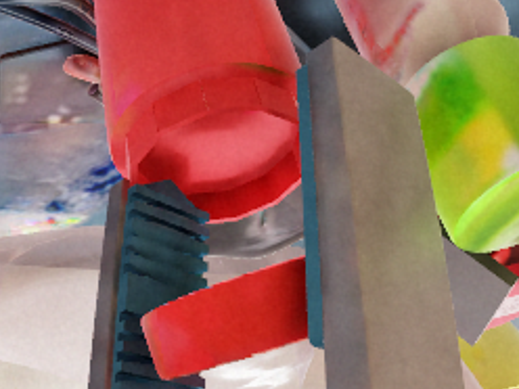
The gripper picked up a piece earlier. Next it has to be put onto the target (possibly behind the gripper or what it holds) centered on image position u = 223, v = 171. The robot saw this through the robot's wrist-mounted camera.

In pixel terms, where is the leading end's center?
[266, 279]
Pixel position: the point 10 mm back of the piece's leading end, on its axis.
[283, 332]
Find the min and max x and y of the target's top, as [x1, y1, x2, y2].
[129, 105, 314, 224]
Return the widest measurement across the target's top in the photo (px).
188
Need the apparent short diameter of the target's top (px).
111
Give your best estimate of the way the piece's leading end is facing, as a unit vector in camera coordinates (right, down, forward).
[-0.31, -0.92, 0.24]
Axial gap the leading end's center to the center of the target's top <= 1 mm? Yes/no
No
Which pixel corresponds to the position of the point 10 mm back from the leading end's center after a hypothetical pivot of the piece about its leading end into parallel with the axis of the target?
[279, 329]
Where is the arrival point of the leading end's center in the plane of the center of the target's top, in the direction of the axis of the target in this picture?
[230, 148]
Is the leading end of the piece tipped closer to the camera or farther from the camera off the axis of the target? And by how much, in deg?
21° closer
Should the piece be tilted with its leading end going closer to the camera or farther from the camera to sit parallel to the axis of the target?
Farther
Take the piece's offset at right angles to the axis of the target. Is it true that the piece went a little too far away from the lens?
No
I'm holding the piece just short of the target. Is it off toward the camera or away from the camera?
It's off toward the camera.
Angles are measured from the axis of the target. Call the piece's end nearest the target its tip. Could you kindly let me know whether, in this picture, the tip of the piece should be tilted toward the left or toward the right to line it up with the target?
The tip should be tilted toward the right.
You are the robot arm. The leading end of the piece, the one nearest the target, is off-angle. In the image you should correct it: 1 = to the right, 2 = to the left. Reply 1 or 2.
1
